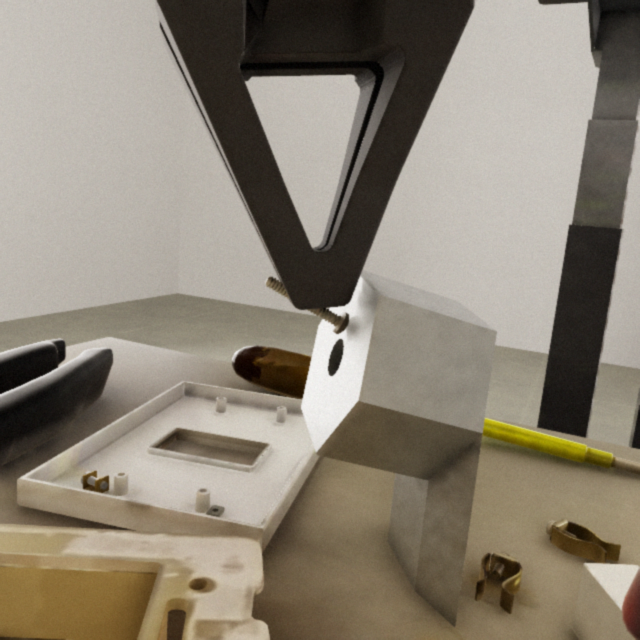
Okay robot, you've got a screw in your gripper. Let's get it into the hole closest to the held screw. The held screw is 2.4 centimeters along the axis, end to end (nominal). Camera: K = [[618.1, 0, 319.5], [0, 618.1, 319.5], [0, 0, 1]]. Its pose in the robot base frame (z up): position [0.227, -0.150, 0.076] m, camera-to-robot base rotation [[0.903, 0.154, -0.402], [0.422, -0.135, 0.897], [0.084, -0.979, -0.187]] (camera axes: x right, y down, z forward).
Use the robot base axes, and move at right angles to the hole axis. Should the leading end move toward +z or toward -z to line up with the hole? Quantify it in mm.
9.0 mm -z
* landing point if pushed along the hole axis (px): (348, 326)
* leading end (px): (345, 325)
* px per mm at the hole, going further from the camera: 1.2
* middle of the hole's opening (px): (335, 357)
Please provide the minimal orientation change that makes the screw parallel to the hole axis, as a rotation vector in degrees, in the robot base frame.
[8, -10, 1]
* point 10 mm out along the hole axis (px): (301, 347)
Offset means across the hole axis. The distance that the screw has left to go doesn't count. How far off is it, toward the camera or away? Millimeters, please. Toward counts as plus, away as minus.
+3.0 mm
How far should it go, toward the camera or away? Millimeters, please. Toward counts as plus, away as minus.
-3.0 mm
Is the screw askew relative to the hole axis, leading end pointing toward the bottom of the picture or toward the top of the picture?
down
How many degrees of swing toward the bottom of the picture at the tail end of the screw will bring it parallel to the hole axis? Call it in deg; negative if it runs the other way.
13.0
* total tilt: 13.0°
